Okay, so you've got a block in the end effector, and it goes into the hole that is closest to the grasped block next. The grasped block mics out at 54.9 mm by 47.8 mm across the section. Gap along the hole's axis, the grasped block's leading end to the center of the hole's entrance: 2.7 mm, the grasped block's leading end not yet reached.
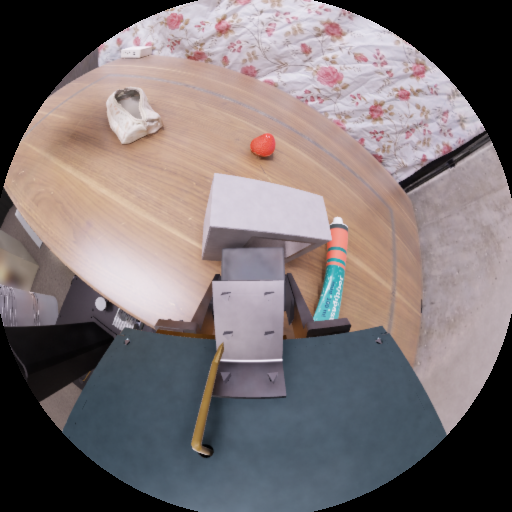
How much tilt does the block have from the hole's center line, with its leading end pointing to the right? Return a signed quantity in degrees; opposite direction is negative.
2
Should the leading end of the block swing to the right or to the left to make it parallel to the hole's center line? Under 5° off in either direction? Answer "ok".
ok
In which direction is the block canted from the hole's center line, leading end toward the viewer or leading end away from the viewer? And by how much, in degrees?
Toward, 1°
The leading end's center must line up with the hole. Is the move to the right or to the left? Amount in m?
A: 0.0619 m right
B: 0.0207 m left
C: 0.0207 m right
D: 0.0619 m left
C
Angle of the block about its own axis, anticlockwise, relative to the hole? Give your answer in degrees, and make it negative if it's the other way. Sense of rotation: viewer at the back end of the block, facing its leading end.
20
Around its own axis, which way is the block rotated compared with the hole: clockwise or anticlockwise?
Anticlockwise
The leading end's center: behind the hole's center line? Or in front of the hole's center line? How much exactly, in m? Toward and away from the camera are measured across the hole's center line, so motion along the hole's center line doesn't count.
Unclear from this view: somewhere between 0.0000 m and 0.0140 m behind. I'd look again from closer, or from another side.
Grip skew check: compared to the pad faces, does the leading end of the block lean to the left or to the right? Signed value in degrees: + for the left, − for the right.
0
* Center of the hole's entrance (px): (273, 249)
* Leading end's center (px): (253, 254)
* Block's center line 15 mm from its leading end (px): (253, 269)
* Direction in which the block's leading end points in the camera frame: [-0.02, -0.97, 0.26]
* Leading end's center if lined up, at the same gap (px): (274, 252)
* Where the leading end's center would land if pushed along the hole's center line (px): (253, 251)
